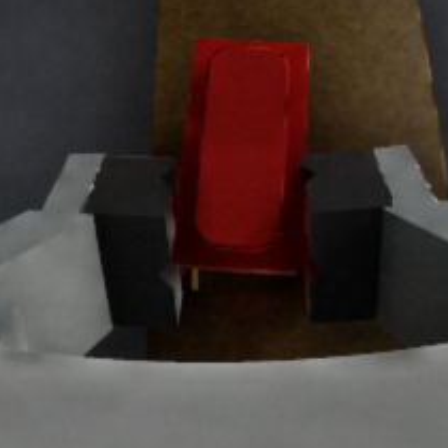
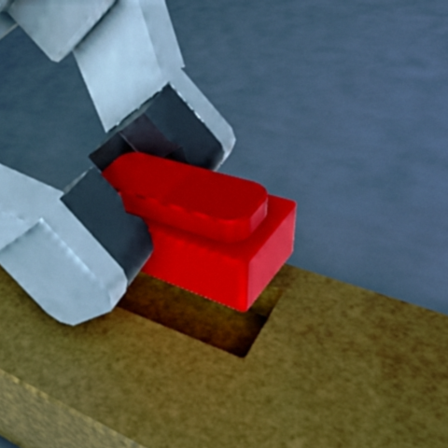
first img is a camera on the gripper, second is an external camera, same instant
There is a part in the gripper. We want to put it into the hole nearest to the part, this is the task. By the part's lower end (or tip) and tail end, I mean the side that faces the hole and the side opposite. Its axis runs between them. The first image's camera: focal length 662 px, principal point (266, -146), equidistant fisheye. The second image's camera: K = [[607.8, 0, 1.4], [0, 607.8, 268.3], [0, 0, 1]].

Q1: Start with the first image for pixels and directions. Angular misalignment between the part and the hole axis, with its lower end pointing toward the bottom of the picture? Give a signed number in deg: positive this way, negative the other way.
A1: -4
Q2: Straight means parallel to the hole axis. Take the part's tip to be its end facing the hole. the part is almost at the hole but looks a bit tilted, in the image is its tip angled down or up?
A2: its tip is angled up.
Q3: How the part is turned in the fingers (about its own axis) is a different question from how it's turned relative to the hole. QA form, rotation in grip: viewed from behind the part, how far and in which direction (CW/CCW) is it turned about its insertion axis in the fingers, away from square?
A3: 6° CW
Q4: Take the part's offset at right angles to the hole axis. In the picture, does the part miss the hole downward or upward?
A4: It misses upward in the picture.
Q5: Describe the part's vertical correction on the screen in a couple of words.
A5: Move it down
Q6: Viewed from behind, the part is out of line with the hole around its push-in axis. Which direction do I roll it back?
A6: Counterclockwise
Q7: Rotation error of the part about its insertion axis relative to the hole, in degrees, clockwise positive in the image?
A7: +5
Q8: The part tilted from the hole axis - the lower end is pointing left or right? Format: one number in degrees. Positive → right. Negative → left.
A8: -1
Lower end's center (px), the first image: (245, 165)
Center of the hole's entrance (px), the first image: (248, 188)
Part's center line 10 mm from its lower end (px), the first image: (243, 150)
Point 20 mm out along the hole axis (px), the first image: (242, 153)
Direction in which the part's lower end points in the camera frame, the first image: [0.00, 0.62, 0.79]
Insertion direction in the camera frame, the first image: [0.01, 0.68, 0.74]
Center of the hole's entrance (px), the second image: (175, 289)
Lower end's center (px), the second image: (181, 249)
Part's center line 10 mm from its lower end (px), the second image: (178, 203)
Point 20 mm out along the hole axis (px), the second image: (178, 206)
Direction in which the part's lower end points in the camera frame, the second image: [0.24, 0.72, 0.65]
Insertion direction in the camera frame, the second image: [0.17, 0.71, 0.69]
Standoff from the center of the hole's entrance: 11 mm
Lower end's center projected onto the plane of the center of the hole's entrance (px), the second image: (179, 291)
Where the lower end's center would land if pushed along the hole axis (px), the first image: (248, 183)
